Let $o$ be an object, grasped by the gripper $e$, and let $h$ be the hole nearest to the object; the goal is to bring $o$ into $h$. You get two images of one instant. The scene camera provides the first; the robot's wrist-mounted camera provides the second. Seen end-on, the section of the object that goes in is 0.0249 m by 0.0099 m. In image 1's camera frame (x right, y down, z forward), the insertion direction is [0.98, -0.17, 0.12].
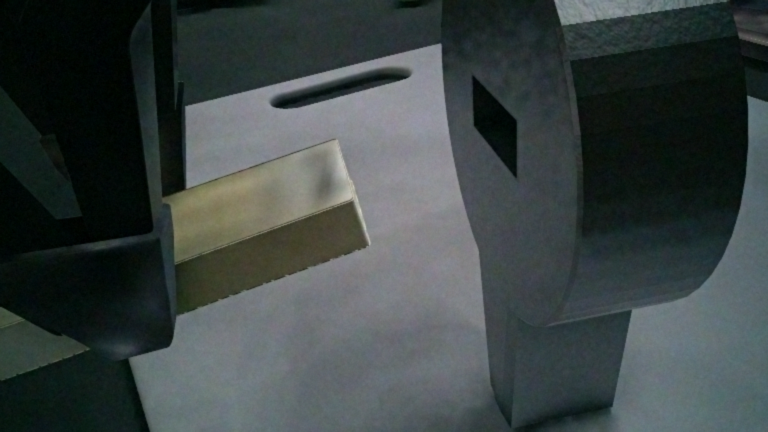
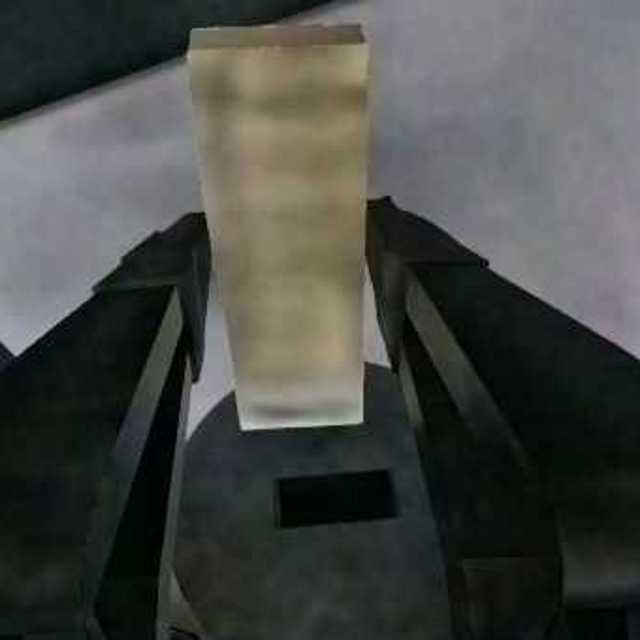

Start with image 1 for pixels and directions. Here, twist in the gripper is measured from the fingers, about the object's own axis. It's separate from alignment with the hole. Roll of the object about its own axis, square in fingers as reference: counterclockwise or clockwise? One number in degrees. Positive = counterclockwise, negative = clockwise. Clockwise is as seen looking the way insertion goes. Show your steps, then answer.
Across its leading end, its midline runs from [345, 165] to [361, 210]
Square in the fingers, that would run from [345, 165] to [361, 210]
So it's rolled about 0°
=> 0
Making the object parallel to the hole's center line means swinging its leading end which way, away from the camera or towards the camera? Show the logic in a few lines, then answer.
If it were straight, the object would be seen about 85° from end-on
It's seen about 91° from end-on
Its rear end leans 91 - 85 = 6° away from the camera, so its leading end points towards the camera
=> Away
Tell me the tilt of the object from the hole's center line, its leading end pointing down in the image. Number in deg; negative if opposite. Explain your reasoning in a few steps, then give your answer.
Leading end at [353, 188]
30 mm back along its center line: [195, 243]
If it were straight, that would be at [184, 216]
The difference has a component of 28.9 px down in the image
At about 5.65 px/mm, that's 28.9 / 5.65 = 5.1 mm
Its rear end leans asin(5.1 / 30) = 10° that way, so its leading end points up in the image
=> -10
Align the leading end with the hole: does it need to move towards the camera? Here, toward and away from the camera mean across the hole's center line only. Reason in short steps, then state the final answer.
Image 1: leading end at [353, 188], hole at [493, 123]
Image 2: leading end at [300, 409], hole at [335, 497]
Let g be the gap along the axis, d the offset away from image 1's camera, and s the offset downward in image 1
s ≈ 7.6 mm
In image 1 it looks 26.0 mm out along the axis: 0.96 g + 0.28 d - 0.01 s = 26.0
In image 2 it looks -6.8 mm across the axis (right is positive): 0.85 d - 0.52 s = -6.8
Solving: g = 28.1 mm, d = -3.4 mm
=> No
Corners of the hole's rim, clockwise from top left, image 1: [472, 74], [516, 120], [516, 179], [473, 125]
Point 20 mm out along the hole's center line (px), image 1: [388, 140]
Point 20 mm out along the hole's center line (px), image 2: [334, 451]
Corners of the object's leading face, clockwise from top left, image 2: [241, 395], [357, 389], [363, 425], [240, 431]
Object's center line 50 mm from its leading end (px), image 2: [288, 199]
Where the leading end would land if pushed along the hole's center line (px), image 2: [305, 477]
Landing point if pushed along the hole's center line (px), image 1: [504, 163]
